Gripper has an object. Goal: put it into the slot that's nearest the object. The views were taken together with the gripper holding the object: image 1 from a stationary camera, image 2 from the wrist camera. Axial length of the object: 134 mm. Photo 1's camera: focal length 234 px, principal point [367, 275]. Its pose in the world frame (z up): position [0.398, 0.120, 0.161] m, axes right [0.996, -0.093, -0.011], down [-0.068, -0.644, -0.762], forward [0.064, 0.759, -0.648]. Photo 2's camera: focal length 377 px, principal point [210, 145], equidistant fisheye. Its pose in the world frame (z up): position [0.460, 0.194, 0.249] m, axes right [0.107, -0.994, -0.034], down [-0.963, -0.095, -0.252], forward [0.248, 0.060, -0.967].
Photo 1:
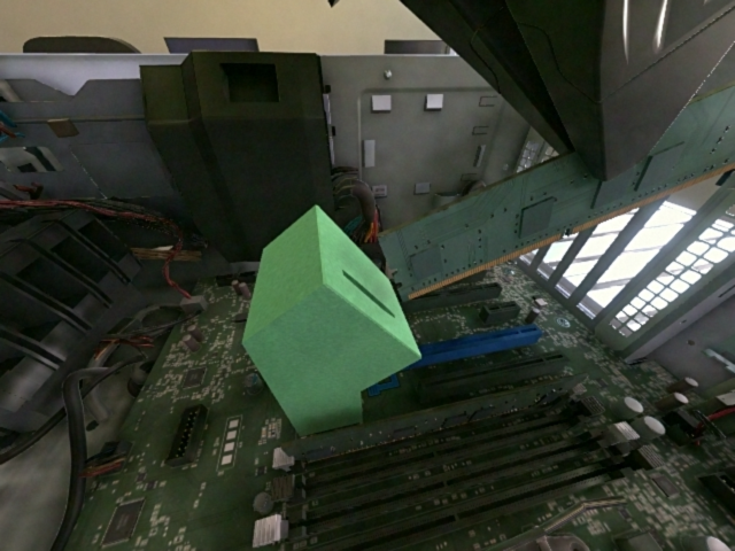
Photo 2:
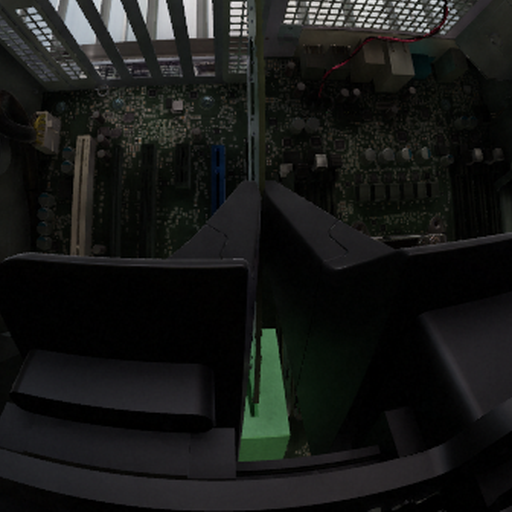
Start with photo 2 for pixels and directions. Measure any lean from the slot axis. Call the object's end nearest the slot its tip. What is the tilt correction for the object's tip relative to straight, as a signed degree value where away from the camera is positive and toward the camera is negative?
+16°
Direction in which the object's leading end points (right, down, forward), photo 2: [0.02, 1.00, 0.08]
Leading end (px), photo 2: [252, 376]
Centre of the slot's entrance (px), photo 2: [251, 382]
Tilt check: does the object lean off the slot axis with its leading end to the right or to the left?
Right
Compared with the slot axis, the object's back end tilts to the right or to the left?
Left
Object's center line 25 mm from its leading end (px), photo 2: [254, 320]
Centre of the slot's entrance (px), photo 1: [372, 297]
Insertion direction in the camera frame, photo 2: [0.02, 0.94, 0.35]
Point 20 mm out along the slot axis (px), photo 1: [421, 264]
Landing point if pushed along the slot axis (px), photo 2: [251, 391]
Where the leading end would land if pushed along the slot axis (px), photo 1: [365, 290]
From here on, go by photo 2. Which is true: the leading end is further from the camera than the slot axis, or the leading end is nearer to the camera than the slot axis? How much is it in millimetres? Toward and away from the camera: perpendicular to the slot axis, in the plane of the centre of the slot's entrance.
Nearer, 4.0 mm
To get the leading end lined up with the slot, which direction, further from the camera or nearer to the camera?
Further
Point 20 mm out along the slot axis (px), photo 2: [254, 353]
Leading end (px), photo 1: [391, 273]
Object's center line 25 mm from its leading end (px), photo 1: [464, 242]
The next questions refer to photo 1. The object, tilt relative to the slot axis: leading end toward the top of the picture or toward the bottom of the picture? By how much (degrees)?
Up, 11°
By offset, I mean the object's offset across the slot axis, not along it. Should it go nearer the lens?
No
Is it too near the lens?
Yes
